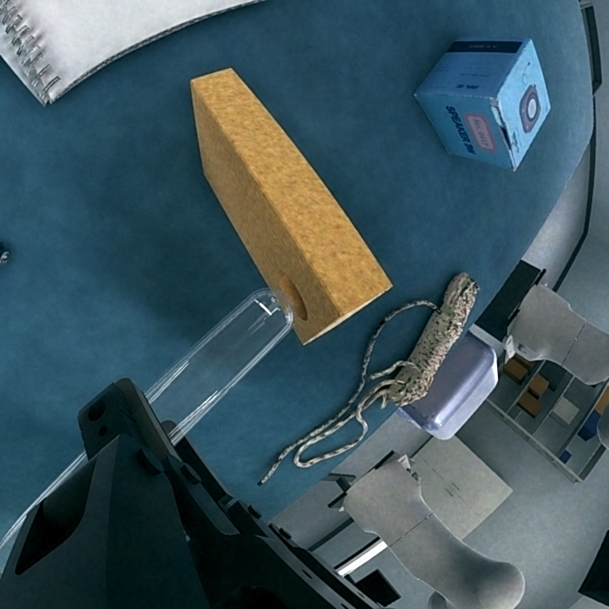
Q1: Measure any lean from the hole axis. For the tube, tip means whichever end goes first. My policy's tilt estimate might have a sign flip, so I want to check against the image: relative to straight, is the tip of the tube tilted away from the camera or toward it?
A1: The tip is tilted away from the camera.

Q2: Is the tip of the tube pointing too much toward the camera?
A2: No

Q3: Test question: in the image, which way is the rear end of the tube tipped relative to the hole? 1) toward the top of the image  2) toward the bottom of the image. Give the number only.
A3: 2

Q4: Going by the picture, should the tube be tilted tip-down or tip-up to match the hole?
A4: tip-down
